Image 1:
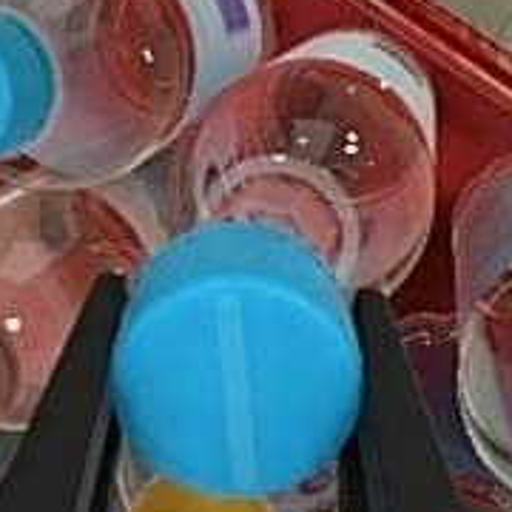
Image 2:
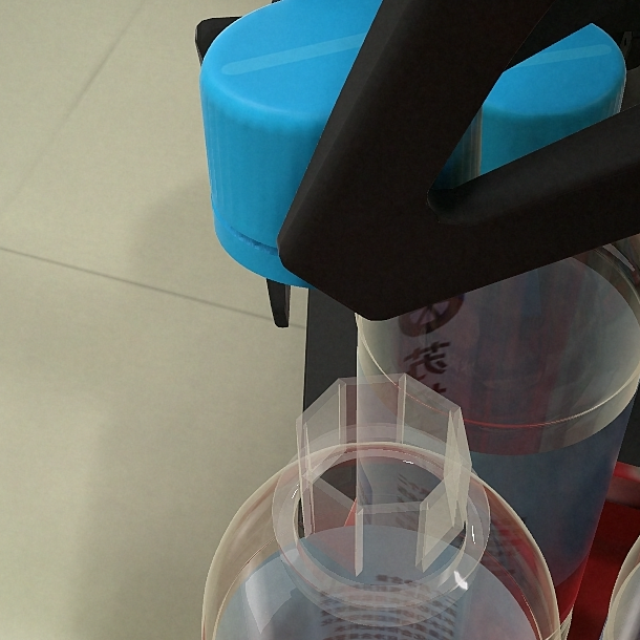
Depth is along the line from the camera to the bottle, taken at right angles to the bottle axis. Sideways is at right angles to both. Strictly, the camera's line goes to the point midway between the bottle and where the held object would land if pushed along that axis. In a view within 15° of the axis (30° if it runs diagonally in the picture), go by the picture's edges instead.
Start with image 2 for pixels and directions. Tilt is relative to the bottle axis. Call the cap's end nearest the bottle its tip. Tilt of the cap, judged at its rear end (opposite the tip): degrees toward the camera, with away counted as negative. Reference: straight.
-11°
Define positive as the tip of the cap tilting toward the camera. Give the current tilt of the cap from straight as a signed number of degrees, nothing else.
11
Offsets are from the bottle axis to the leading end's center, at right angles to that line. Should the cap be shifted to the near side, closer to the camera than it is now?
Yes
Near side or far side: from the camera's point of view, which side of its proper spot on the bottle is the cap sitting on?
Far side
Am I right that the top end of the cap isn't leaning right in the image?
Yes
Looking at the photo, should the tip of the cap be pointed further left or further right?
It should be pointed further left.
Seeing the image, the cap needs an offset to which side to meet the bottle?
The right
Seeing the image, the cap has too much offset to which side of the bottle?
The left
